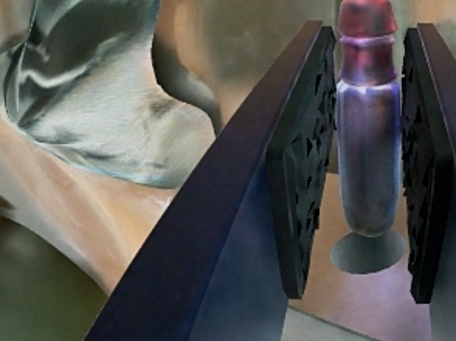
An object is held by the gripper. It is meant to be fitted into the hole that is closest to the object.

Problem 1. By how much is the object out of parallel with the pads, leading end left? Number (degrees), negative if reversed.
-2
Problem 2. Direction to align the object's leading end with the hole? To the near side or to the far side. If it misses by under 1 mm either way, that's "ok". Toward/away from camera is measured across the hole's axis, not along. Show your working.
Leading end at [370, 224], hole at [368, 249]
Gap along the axis ≈ 5.9 mm
Pushed straight in, it lands at [374, 242]
Its miss has a component of 5.2 px to the far side
Scale that way ≈ 2.21 px/mm
Offset = 5.2 / 2.21 = 2.4 mm
Final answer: Near side
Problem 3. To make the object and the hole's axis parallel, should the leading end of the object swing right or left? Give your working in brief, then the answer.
Leading end at [370, 224]
50 mm back along its center line: [367, 29]
If it were straight, that would be at [333, 30]
The difference has a component of 33.2 px right
At about 4.64 px/mm, that's 33.2 / 4.64 = 7.2 mm
Its rear end leans asin(7.2 / 50) = 8° that way, so its leading end points left
Final answer: Right
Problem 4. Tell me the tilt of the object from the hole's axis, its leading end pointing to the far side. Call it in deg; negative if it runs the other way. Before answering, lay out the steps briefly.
If it were straight, the object would be seen about 57° from end-on
It's seen about 54° from end-on
Its rear end leans 57 - 54 = 3° to the near side, so its leading end points to the far side
Final answer: +3
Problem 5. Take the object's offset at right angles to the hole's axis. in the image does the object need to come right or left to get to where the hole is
left
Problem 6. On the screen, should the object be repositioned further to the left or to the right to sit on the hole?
It should be repositioned further to the left.
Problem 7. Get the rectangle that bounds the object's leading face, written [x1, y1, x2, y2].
[346, 211, 394, 239]
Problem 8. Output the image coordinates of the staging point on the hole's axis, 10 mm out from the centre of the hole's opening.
[361, 217]
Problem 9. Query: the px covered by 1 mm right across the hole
3.9
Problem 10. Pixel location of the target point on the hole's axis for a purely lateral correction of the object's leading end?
[364, 231]
